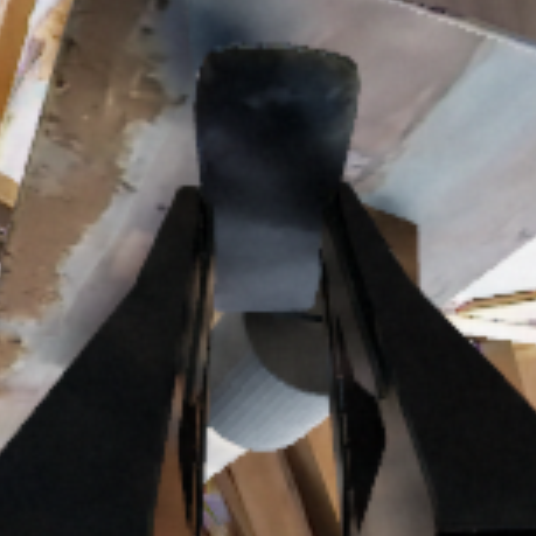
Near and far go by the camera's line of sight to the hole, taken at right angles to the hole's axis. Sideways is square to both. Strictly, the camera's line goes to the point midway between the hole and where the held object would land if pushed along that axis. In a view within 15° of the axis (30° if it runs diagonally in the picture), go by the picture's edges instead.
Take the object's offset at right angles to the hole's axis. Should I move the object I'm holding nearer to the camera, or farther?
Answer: I should move it farther.
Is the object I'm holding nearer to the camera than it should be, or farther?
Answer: It's nearer than it should be.
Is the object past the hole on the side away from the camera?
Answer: No
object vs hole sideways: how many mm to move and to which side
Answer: 11.0 mm, right
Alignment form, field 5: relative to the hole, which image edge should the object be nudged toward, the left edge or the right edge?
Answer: Right edge
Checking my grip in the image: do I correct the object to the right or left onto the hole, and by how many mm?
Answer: Right, 11.0 mm
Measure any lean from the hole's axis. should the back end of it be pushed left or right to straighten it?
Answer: right
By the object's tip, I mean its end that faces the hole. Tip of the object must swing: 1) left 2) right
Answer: 1
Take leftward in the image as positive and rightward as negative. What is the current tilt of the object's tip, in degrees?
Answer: -14°
